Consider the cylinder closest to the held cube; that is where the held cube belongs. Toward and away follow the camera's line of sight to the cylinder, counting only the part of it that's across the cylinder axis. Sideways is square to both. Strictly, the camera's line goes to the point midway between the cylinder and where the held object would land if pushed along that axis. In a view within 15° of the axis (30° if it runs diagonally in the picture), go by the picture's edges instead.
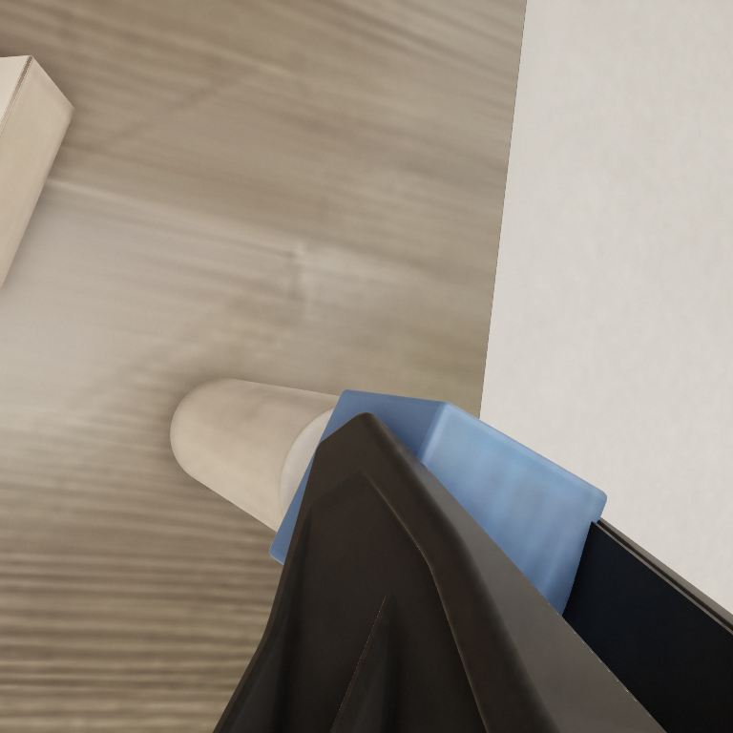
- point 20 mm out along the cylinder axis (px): (415, 505)
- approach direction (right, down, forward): [-0.43, -0.03, 0.90]
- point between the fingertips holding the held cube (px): (434, 460)
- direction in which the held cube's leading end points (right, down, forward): [-0.45, -0.03, 0.89]
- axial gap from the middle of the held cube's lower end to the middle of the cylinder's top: 17.6 mm
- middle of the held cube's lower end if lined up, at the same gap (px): (408, 502)

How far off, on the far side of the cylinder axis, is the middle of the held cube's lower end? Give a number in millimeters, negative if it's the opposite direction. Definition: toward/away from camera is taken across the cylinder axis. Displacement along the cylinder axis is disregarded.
-4.0

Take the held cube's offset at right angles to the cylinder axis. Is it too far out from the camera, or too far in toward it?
Too far in toward the camera, 4.0 mm.
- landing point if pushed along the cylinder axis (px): (337, 487)
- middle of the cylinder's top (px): (361, 484)
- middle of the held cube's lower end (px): (383, 506)

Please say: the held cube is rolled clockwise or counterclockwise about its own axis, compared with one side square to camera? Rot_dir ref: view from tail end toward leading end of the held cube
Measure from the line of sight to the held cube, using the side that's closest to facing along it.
clockwise
